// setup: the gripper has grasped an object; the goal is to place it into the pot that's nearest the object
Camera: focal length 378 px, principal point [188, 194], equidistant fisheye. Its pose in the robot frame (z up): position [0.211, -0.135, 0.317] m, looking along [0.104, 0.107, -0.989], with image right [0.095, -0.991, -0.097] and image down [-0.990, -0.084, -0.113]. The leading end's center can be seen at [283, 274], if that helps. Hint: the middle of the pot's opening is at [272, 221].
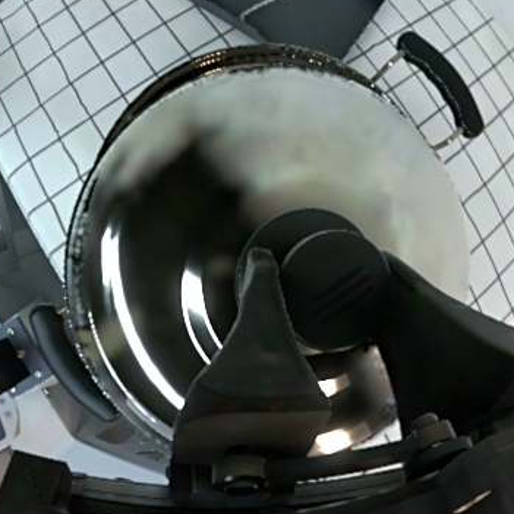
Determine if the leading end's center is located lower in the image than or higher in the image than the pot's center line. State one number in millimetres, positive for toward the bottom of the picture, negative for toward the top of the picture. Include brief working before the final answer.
Leading end at [283, 274], pot at [272, 221]
Gap along the axis ≈ 33.2 mm
Pushed straight in, it lands at [274, 268]
Its miss has a component of 47.6 px toward the bottom of the picture
Scale that way ≈ 1.75 px/mm
Offset = 47.6 / 1.75 = 27.2 mm
Final answer: 27.2

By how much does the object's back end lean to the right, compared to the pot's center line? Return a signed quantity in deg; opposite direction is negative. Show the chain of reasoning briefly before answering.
Leading end at [283, 274]
50 mm back along its center line: [314, 285]
If it were straight, that would be at [304, 287]
The difference has a component of 10.4 px to the right
At about 2.7 px/mm, that's 10.4 / 2.7 = 3.9 mm
Its back end leans asin(3.9 / 50) = 4° that way, so its leading end points to the left
Final answer: 4

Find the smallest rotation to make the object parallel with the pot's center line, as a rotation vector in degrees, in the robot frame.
[-4, -1, 0]

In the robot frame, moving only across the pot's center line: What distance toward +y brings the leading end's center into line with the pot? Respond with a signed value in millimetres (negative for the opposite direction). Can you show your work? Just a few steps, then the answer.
Move to the right ≈ -1.0 mm, along [0.10, -1.00, 0.00]
Move toward the bottom of the picture ≈ -27.2 mm, along [-1.00, -0.10, 0.00]
y: -1.0 × -1.0 + -27.2 × -0.1 = 3.7 mm
Final answer: 3.7

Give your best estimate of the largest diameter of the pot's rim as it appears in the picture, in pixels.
356 px

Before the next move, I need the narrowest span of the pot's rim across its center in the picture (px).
350 px

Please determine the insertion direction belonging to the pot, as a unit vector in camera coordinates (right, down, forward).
[0.10, 0.11, 0.99]

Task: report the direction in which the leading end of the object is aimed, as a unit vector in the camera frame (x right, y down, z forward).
[0.02, 0.13, 0.99]

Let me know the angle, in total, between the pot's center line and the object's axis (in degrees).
4°
